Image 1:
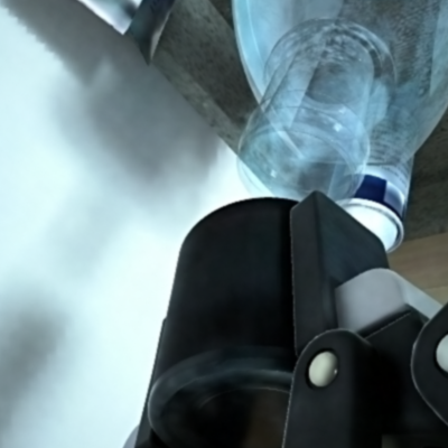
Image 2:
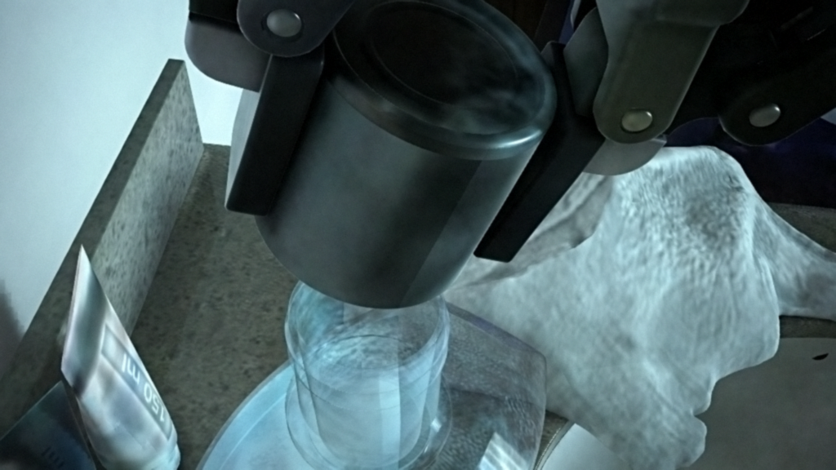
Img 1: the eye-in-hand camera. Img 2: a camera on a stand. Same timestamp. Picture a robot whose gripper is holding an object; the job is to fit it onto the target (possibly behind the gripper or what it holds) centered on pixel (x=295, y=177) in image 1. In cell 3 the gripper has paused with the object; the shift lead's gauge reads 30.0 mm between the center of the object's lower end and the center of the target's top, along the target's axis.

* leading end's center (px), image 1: (266, 266)
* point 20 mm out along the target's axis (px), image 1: (276, 232)
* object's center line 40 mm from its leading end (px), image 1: (258, 416)
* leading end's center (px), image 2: (362, 217)
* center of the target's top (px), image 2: (367, 307)
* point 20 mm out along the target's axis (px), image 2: (366, 248)
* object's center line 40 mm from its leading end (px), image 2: (439, 60)
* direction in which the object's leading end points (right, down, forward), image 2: [-0.35, 0.60, 0.72]
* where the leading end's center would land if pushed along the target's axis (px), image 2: (364, 310)
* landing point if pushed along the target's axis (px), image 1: (295, 180)
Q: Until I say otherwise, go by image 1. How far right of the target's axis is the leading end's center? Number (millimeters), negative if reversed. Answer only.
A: 0.4
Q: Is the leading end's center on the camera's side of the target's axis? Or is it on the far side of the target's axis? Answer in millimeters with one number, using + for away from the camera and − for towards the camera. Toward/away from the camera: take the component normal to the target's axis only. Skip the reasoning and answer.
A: 0.8
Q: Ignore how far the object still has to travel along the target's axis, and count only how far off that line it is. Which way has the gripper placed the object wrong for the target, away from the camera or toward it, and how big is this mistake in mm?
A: Away from the camera, 0.8 mm.
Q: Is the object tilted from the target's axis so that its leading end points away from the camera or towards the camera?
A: away
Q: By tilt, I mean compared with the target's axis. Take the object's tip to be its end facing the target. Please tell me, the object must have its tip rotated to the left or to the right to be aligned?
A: To the right.
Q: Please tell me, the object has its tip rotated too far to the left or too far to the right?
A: Too far to the left.
